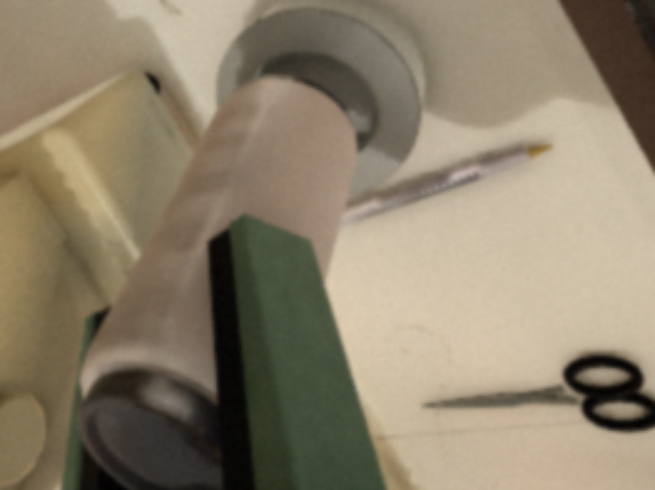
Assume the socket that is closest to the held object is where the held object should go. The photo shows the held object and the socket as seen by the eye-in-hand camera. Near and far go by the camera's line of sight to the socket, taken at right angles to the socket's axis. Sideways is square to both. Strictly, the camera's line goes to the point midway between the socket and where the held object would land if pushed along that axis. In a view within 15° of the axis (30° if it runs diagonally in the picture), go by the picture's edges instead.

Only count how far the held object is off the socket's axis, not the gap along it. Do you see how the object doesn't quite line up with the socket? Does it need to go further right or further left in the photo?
It needs to go further right.

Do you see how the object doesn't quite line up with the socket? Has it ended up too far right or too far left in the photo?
It's ended up too far left.

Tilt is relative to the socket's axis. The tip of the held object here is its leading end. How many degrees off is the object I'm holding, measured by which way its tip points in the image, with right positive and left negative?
-5°
